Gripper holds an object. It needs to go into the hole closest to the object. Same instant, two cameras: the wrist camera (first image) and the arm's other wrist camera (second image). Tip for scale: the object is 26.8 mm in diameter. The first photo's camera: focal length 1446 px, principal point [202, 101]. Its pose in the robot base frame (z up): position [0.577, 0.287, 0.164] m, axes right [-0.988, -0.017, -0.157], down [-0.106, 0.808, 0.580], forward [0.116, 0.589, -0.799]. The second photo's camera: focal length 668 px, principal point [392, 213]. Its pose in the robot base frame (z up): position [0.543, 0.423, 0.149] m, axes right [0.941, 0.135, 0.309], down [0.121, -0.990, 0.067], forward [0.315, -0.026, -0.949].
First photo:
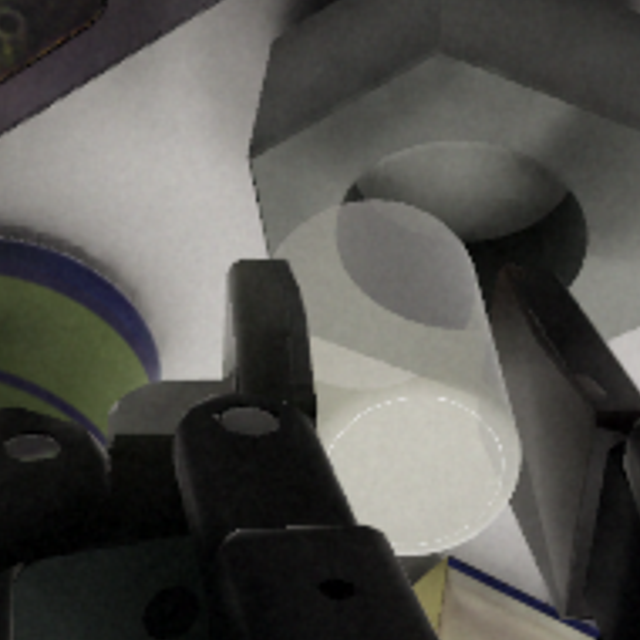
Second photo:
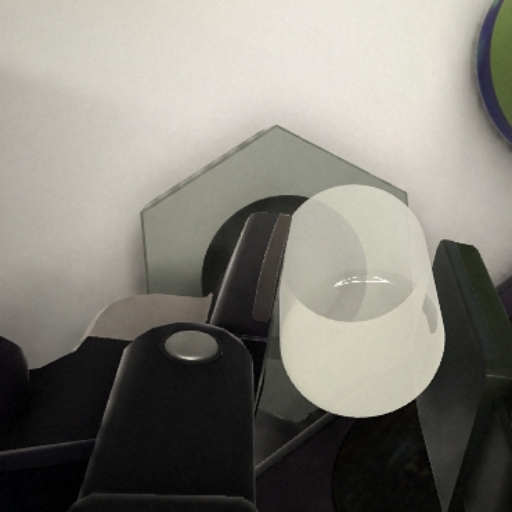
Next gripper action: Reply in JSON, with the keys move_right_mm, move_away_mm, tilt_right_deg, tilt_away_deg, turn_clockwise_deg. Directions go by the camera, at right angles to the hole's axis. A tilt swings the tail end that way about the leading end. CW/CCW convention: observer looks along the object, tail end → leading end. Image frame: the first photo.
{"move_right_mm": 10.7, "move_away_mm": -5.4, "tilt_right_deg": -11, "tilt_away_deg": 14, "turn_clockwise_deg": 0}
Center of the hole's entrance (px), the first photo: [459, 239]
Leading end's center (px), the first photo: [368, 296]
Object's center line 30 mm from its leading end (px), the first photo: [406, 441]
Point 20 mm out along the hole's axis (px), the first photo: [456, 356]
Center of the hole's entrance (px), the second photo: [287, 277]
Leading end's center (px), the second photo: [353, 255]
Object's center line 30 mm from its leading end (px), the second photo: [362, 329]
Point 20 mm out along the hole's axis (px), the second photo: [307, 298]
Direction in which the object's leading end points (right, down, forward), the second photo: [-0.10, -0.28, 0.95]
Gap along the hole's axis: 5.7 mm
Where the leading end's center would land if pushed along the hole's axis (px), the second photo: [345, 251]
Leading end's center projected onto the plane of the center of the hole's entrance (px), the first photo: [371, 265]
